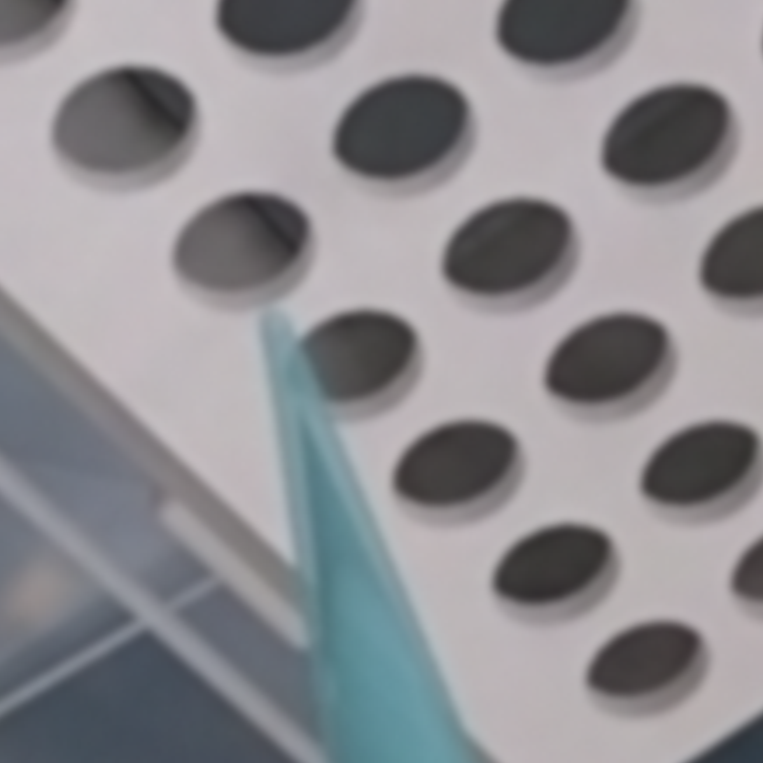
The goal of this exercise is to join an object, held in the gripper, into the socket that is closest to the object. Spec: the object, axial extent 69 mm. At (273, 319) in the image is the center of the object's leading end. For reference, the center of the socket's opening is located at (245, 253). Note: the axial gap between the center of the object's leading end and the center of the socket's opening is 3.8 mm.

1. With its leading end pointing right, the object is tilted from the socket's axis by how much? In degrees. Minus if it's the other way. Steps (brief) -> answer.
Leading end at (273, 319)
30 mm back along its center line: (390, 724)
If it were straight, that would be at (407, 721)
The difference has a component of 17.6 px left
At about 22.74 px/mm, that's 17.6 / 22.74 = 0.8 mm
Its back end leans asin(0.8 / 30) = 2° that way, so its leading end points right
=> 2
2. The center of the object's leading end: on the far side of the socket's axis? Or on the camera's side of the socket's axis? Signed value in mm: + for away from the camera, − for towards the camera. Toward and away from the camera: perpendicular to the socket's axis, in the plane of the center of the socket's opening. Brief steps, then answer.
Leading end at (273, 319), socket at (245, 253)
Gap along the axis ≈ 3.8 mm
Pushed straight in, it lands at (259, 278)
Its miss has a component of 27.3 px away from the camera
Scale that way ≈ 15.03 px/mm
Offset = 27.3 / 15.03 = 1.8 mm
=> 1.8
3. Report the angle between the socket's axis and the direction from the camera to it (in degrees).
37
